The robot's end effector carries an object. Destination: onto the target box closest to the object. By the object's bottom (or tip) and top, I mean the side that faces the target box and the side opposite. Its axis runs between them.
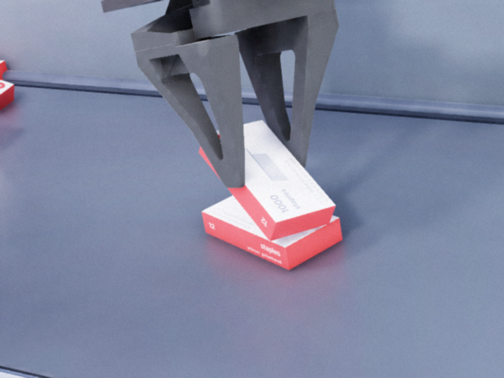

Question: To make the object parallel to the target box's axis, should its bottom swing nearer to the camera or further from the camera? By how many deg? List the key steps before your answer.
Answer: Bottom at (263, 187)
10 mm back along its center line: (267, 173)
If it were straight, that would be at (259, 169)
The difference has a component of 2.4 px nearer to the camera
At about 0.87 px/mm, that's 2.4 / 0.87 = 2.8 mm
Its top leans asin(2.8 / 10) = 16° that way, so its bottom points further from the camera
So: Nearer, 16 deg

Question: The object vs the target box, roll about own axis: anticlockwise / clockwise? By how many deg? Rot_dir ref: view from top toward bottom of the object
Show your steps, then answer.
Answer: Across its bottom, its midline runs from (232, 196) to (292, 180)
Matched to the target box, that would run from (235, 198) to (289, 177)
So it's rolled about 6° clockwise
So: Clockwise, 6 deg

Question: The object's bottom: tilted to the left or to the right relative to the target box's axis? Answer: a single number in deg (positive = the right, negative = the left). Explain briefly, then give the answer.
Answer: Bottom at (263, 187)
10 mm back along its center line: (267, 173)
If it were straight, that would be at (259, 169)
The difference has a component of 7.0 px to the right
At about 2.03 px/mm, that's 7.0 / 2.03 = 3.4 mm
Its top leans asin(3.4 / 10) = 20° that way, so its bottom points to the left
So: -20

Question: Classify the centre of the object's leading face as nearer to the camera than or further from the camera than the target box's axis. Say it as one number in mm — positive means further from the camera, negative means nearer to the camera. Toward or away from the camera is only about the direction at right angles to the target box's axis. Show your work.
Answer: Bottom at (263, 187), target box at (268, 213)
Gap along the axis ≈ 17.2 mm
Pushed straight on, it lands at (268, 218)
Its miss has a component of 4.0 px nearer to the camera
Scale that way ≈ 0.91 px/mm
Offset = 4.0 / 0.91 = 4.4 mm
So: -4.4
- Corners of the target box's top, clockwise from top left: (199, 210), (254, 183), (340, 217), (284, 248)
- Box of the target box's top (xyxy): [199, 183, 340, 248]
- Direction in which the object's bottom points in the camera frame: [-0.22, 0.73, 0.65]
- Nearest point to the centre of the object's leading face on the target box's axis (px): (263, 183)
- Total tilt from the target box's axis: 26 deg
